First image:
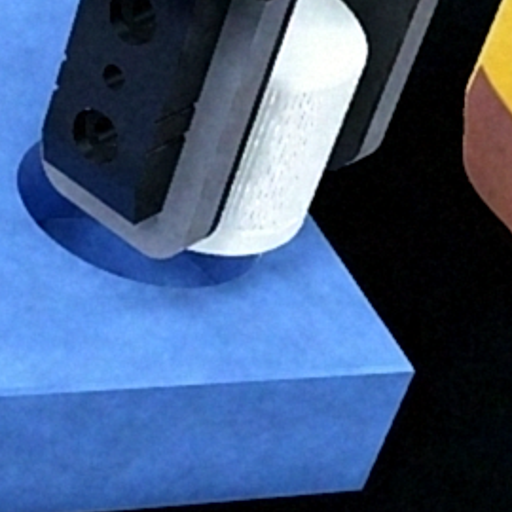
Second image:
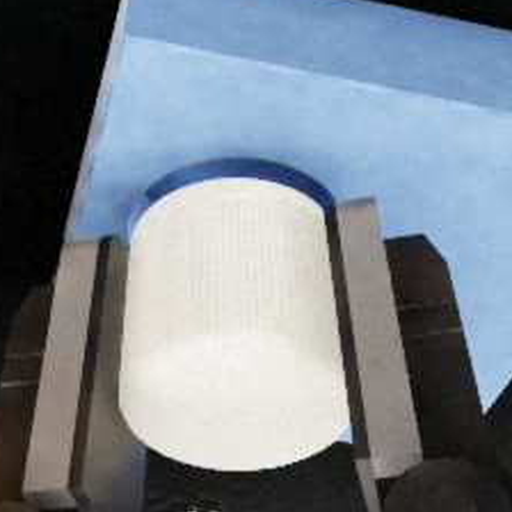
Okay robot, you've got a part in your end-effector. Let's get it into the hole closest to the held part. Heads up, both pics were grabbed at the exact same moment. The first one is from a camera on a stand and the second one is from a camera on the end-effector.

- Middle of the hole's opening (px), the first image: (142, 204)
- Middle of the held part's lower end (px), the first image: (190, 180)
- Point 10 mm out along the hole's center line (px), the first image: (164, 140)
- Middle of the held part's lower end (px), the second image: (235, 251)
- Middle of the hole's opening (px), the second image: (236, 235)
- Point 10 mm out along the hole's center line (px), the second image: (237, 288)
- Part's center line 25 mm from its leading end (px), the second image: (238, 409)
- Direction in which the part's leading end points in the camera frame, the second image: [0.02, -0.63, 0.77]
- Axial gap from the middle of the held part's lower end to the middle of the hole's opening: 8.1 mm
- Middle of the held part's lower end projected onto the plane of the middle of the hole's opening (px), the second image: (234, 208)
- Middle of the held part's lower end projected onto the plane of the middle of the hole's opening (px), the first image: (171, 232)
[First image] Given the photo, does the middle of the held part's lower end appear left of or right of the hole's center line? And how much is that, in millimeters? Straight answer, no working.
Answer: Right, 4.6 mm
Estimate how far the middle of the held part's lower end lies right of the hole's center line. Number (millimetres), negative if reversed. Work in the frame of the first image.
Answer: 4.6
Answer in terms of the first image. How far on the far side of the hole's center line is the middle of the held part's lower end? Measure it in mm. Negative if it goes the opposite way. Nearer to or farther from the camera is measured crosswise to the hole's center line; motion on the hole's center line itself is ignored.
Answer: -3.5
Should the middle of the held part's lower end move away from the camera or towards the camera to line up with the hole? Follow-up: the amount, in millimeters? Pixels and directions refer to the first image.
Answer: Away, 3.5 mm
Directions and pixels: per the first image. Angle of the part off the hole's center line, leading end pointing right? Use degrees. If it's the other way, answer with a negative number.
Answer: 0
